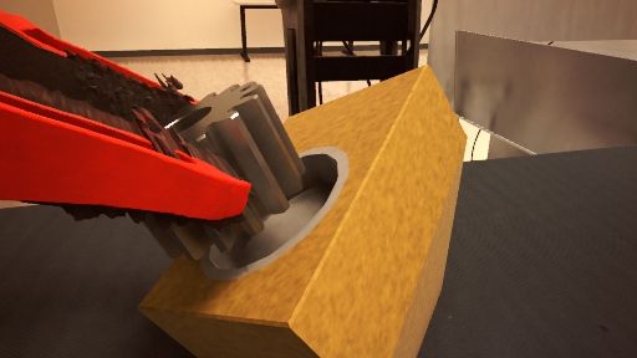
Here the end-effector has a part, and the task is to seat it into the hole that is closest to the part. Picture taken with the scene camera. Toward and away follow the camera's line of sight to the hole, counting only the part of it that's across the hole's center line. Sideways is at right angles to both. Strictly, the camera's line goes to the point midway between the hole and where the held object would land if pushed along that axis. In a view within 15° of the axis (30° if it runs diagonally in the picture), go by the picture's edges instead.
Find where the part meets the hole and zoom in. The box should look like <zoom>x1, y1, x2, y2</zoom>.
<zoom>140, 18, 480, 358</zoom>
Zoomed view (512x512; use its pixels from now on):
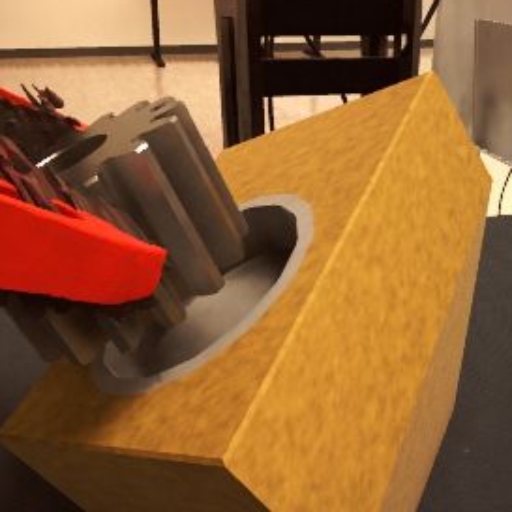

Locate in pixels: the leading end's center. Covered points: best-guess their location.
(142, 282)

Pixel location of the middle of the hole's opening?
(197, 283)

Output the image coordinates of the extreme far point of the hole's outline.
(168, 255)

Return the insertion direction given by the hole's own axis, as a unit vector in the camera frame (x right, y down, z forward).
[0.55, 0.72, 0.42]

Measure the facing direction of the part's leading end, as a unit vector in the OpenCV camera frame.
[0.41, 0.80, 0.44]

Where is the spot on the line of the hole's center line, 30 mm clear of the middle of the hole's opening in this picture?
(89, 159)

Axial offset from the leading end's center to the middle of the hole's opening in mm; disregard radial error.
7.7 mm

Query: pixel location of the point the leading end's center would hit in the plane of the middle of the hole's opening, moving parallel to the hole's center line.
(169, 311)

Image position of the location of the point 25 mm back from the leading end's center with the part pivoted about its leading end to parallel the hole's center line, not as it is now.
(44, 175)

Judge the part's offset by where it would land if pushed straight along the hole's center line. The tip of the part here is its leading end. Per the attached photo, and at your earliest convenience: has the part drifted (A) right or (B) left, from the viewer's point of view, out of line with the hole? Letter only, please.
B

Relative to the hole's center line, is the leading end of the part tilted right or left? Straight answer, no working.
left
